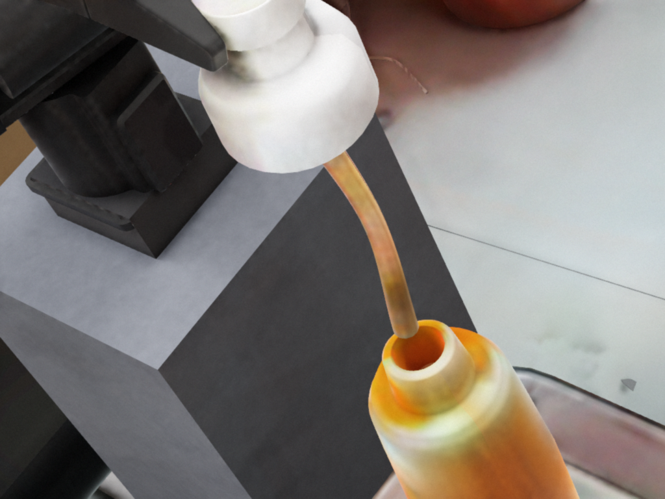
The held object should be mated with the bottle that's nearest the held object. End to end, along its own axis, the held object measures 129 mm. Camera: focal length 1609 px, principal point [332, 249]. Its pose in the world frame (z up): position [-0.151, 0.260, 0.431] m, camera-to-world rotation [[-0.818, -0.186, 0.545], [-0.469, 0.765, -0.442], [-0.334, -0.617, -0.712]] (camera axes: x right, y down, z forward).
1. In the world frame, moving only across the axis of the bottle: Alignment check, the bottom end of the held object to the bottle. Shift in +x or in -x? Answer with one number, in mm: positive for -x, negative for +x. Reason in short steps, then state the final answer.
Move right ≈ 0.3 mm, along [-0.65, -0.76, 0.00]
Move away from the camera ≈ 2.6 mm, along [0.76, -0.65, 0.00]
x: 0.3 × -0.65 + 2.6 × 0.76 = 1.8 mm
Final answer: -1.8
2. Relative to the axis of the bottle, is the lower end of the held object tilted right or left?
Left
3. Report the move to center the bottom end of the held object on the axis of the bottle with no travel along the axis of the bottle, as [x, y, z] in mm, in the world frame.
[1.7, -1.9, 0.0]
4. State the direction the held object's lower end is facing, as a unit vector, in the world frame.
[0.08, -0.02, -1.00]
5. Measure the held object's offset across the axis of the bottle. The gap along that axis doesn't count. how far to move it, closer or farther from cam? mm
farther, 2.6 mm
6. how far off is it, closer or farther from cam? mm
closer, 2.6 mm
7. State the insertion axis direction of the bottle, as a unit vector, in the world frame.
[0.00, 0.00, -1.00]
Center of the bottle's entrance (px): [418, 348]
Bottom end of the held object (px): [406, 329]
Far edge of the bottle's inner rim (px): [408, 330]
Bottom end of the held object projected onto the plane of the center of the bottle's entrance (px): [420, 355]
